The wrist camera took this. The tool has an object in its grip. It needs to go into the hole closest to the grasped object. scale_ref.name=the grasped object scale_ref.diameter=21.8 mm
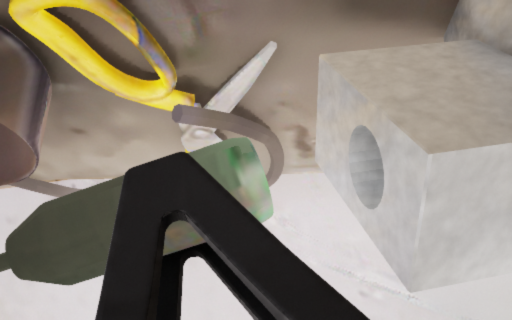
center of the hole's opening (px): (365, 167)
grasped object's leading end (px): (260, 176)
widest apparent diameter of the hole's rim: 85 px
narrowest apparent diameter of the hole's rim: 34 px
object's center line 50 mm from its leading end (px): (55, 244)
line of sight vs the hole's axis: 67°
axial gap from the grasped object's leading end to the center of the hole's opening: 32.7 mm
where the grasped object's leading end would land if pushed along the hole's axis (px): (385, 158)
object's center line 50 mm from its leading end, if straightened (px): (43, 206)
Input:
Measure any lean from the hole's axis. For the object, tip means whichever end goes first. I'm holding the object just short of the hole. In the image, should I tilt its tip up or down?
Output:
Down
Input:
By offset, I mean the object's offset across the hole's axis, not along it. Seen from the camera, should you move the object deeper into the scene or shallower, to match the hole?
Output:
Deeper
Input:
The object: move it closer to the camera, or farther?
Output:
Farther
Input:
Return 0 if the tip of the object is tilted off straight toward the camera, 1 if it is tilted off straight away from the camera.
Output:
0
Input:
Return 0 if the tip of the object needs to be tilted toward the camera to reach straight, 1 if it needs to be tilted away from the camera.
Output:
1
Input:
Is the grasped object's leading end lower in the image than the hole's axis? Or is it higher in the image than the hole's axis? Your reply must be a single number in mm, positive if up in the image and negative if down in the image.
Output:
1.5
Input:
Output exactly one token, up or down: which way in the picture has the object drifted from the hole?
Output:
up
